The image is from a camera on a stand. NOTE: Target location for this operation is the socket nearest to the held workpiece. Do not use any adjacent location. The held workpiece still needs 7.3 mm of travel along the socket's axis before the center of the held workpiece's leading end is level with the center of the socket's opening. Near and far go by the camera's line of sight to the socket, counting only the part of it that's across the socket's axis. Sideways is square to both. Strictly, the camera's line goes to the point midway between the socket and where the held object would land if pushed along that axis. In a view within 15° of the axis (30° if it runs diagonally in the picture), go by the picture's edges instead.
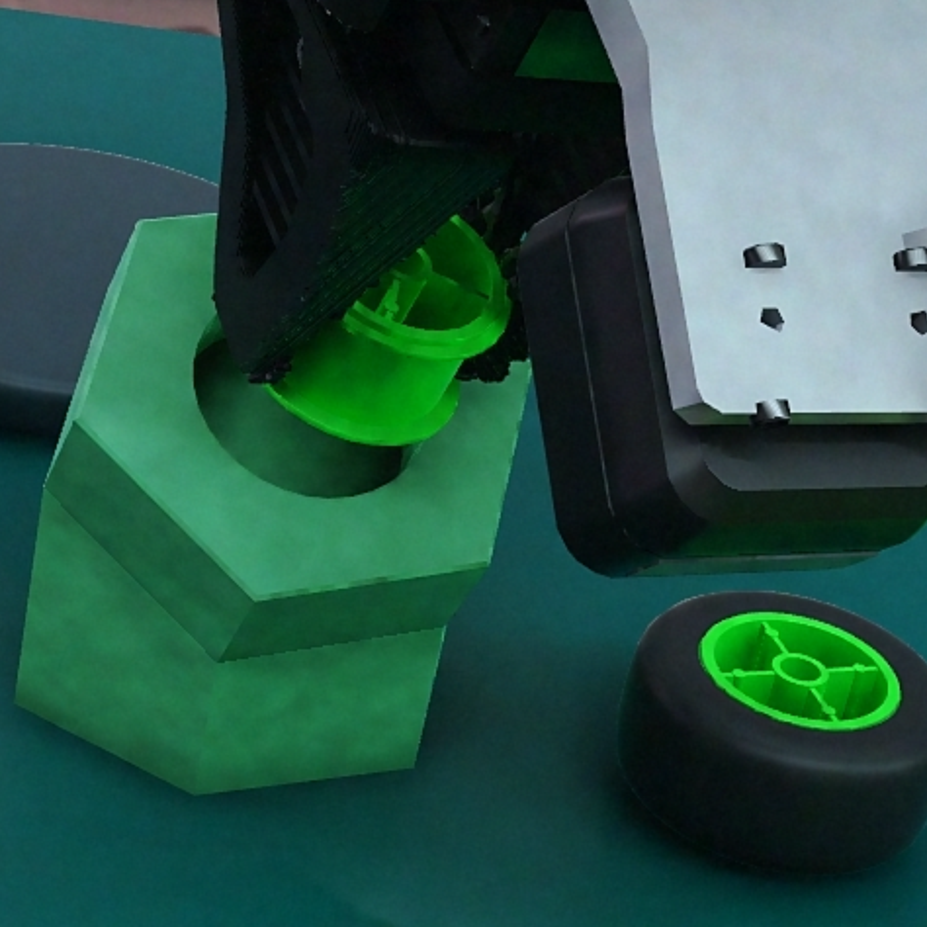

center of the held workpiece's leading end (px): (343, 362)
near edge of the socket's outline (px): (260, 479)
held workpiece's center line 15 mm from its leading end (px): (384, 290)
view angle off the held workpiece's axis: 50°
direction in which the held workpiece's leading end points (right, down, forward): [-0.39, 0.66, 0.64]
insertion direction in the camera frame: [-0.30, 0.50, 0.81]
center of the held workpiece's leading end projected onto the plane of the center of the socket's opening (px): (329, 387)
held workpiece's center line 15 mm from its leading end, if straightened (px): (375, 308)
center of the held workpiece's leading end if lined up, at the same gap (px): (327, 363)

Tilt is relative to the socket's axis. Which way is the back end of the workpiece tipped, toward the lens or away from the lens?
Away from the lens

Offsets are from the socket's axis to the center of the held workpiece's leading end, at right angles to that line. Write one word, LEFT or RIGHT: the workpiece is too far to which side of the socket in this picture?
RIGHT

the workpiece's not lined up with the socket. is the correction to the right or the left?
to the left

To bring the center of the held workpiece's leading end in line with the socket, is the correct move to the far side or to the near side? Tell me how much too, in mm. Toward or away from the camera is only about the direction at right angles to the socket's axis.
1.8 mm to the near side

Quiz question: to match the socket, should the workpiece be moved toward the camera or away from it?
Toward it
